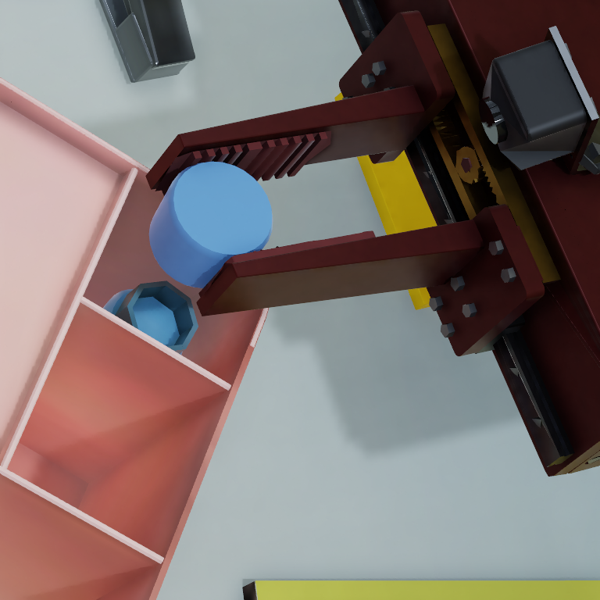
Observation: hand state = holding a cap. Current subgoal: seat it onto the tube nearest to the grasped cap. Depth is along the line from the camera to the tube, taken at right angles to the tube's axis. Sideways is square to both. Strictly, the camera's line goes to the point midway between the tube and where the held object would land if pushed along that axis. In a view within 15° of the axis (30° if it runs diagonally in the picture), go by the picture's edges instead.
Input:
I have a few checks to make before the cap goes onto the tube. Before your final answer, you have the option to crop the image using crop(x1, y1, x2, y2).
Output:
crop(40, 140, 320, 420)
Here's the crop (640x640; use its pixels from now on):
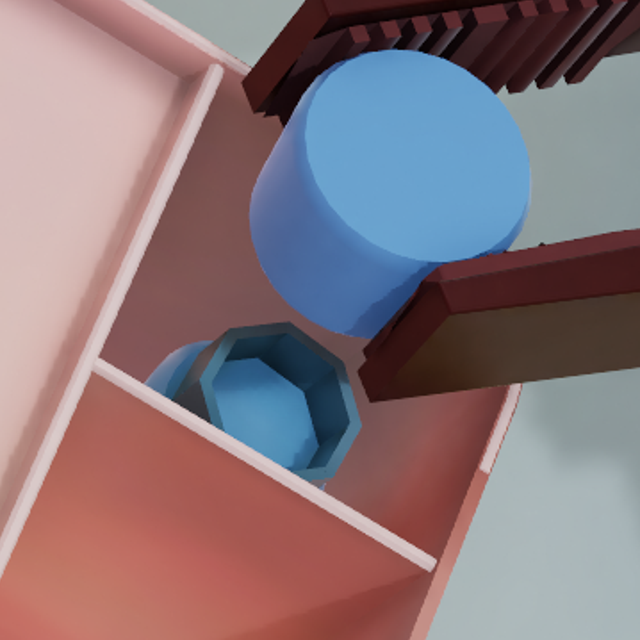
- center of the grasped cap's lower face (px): (353, 241)
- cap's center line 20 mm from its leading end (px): (415, 159)
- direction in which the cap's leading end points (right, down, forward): [-0.37, 0.43, 0.82]
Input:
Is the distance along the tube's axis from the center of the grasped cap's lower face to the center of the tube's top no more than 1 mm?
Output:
no
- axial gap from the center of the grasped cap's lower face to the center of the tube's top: 26.9 mm
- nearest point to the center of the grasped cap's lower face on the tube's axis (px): (386, 321)
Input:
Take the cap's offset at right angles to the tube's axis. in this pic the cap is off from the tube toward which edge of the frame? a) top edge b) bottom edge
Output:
a
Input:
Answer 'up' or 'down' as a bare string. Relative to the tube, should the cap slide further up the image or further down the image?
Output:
down
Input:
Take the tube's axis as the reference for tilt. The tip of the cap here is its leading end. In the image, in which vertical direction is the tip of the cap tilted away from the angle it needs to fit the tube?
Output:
Down
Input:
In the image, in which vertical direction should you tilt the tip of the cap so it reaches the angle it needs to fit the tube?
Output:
Up
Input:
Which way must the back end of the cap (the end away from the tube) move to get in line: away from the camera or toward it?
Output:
Away from the camera
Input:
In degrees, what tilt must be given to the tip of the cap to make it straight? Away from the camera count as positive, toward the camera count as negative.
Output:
-2.0°
